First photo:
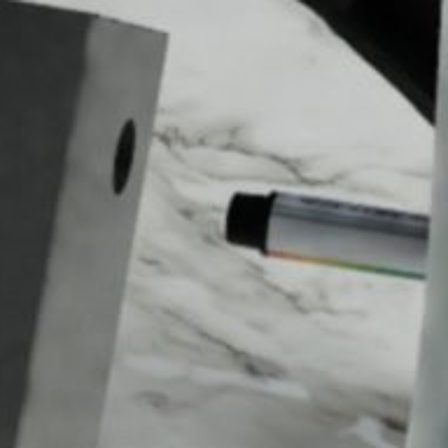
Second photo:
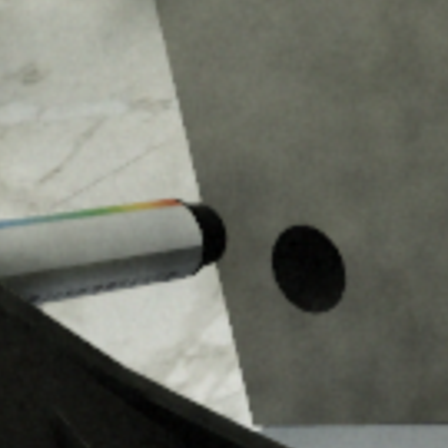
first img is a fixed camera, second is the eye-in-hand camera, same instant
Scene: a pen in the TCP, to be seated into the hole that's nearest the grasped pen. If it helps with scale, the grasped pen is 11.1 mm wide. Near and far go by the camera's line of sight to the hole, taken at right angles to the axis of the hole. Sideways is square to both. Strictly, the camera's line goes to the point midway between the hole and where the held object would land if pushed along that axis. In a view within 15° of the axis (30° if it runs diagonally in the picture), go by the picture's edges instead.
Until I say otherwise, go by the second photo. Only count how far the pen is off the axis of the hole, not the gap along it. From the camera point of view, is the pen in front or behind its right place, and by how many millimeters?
Behind, 3 mm
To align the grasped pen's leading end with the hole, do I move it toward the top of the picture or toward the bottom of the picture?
Down
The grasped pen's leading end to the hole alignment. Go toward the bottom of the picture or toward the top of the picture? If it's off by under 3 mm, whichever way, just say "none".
Down
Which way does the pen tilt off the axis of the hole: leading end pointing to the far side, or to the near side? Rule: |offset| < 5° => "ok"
ok
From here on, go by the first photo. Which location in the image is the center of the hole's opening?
(124, 156)
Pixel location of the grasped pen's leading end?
(231, 217)
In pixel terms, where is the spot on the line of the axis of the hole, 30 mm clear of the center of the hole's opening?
(297, 188)
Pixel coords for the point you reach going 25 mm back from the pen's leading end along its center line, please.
(376, 240)
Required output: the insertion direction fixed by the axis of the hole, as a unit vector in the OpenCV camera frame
[-0.95, -0.17, 0.24]
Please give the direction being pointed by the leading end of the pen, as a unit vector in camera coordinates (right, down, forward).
[-0.96, -0.15, 0.25]
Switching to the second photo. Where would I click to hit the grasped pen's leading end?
(204, 233)
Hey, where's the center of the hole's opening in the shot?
(307, 268)
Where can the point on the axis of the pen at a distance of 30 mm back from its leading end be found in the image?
(64, 254)
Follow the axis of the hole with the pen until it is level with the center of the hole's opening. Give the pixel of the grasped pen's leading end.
(279, 225)
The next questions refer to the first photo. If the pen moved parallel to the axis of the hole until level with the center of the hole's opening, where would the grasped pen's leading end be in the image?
(121, 197)
